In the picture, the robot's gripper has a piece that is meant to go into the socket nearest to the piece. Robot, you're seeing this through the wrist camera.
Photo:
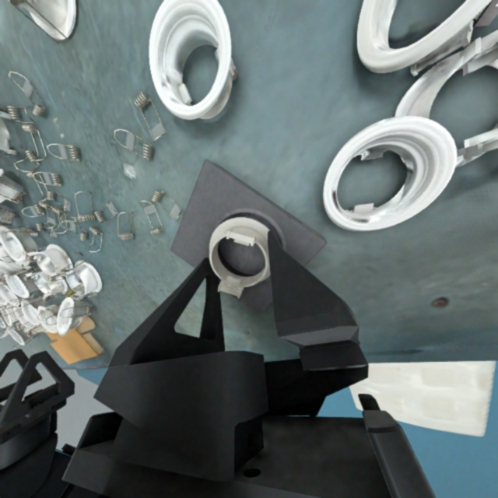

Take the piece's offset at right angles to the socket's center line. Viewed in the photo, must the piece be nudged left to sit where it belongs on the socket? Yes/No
No
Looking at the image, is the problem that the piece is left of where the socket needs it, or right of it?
It's left of it.
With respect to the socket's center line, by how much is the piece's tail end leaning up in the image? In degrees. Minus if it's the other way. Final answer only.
-3
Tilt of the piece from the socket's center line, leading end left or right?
Left
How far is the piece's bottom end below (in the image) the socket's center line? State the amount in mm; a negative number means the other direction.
2.3
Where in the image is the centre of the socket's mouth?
(245, 249)
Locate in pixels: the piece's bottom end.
(243, 252)
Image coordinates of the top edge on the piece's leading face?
(242, 216)
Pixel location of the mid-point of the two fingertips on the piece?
(239, 249)
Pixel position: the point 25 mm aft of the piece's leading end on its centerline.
(234, 266)
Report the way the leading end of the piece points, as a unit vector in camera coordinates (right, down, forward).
[0.20, -0.36, 0.91]
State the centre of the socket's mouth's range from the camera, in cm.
12.8 cm
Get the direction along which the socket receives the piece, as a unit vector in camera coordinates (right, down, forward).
[0.27, -0.31, 0.91]
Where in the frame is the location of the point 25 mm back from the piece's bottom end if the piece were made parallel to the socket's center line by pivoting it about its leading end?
(232, 264)
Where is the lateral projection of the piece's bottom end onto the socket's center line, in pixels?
(244, 250)
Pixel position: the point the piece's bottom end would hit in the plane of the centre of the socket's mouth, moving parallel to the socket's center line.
(244, 251)
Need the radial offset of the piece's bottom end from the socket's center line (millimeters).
2.7 mm
